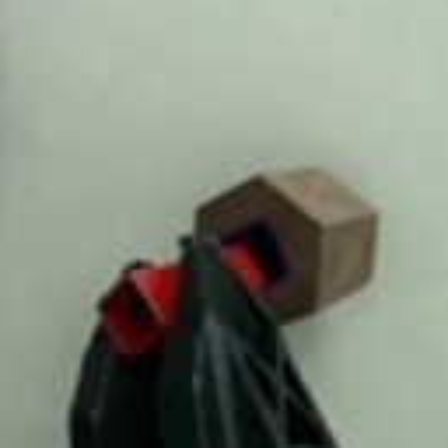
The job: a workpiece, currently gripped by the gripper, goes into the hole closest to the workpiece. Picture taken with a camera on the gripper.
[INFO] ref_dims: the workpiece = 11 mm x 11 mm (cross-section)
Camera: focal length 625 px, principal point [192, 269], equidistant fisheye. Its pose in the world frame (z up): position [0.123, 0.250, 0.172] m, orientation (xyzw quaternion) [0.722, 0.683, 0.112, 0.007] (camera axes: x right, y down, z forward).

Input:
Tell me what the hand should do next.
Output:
Roll the workpiece 11° clockwise, as seen from its rear end. Move the workpiece 2.6 mm up in the image. Then push it straight in.

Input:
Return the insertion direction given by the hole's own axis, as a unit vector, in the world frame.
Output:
[0.01, 0.68, -0.73]

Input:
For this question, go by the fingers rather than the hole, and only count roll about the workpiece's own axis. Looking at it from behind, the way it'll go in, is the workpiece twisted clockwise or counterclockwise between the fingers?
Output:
counterclockwise

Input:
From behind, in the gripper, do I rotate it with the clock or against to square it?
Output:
with

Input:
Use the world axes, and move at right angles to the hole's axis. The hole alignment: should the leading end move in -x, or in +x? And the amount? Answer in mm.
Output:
-x, 2.6 mm

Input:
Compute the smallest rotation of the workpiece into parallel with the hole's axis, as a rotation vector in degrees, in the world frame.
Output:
[1, -1, 0]

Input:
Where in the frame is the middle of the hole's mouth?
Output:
[252, 258]

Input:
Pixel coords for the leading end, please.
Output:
[238, 276]

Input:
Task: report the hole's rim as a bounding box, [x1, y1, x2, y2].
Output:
[219, 219, 288, 295]

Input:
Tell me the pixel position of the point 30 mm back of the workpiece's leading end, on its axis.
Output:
[147, 309]

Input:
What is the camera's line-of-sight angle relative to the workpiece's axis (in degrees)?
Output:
32°

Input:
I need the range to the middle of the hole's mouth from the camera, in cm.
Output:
13.2 cm

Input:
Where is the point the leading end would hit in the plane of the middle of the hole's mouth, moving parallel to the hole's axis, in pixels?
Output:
[255, 270]
